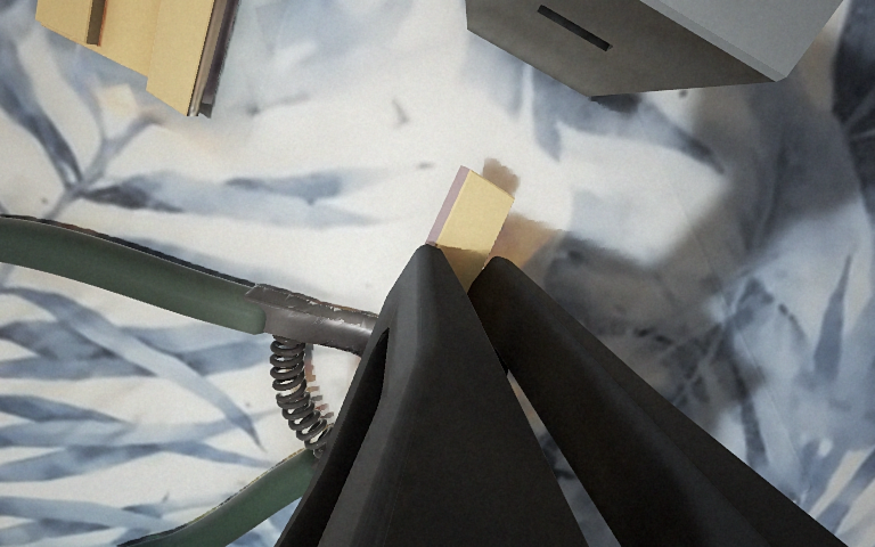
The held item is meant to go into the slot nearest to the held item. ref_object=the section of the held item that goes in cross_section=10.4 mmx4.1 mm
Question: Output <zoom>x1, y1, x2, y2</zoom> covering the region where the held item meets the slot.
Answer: <zoom>350, 0, 740, 390</zoom>
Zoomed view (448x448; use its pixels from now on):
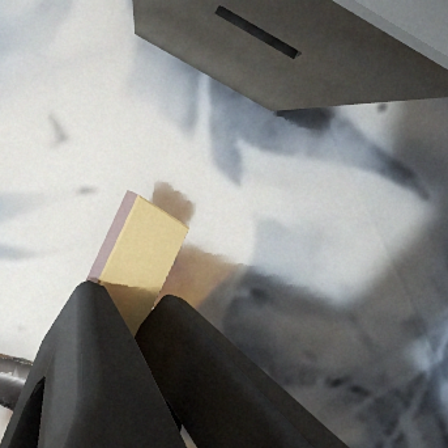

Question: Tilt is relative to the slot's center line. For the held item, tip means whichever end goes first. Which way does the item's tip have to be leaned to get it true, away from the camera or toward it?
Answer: Toward

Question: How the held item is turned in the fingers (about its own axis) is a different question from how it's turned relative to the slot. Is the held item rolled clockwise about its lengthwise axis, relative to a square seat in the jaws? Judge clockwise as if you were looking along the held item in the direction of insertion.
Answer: yes

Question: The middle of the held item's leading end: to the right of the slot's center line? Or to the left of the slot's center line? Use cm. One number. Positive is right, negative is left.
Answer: -0.03

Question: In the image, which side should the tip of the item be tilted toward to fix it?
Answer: Right

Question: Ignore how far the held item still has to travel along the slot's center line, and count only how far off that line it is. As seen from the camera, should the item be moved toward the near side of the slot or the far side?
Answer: near

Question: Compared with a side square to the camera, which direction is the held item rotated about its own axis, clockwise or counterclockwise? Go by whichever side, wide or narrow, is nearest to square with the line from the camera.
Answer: clockwise

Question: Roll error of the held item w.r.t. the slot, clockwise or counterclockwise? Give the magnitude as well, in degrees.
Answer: 24 deg clockwise
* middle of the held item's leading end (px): (161,205)
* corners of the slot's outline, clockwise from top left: (219,4), (305,54), (293,59), (213,13)
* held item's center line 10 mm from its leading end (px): (131,269)
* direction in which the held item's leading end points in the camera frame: [0.41, -0.89, -0.20]
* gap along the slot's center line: 2.29 cm
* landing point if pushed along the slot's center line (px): (250,43)
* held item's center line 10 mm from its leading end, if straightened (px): (128,266)
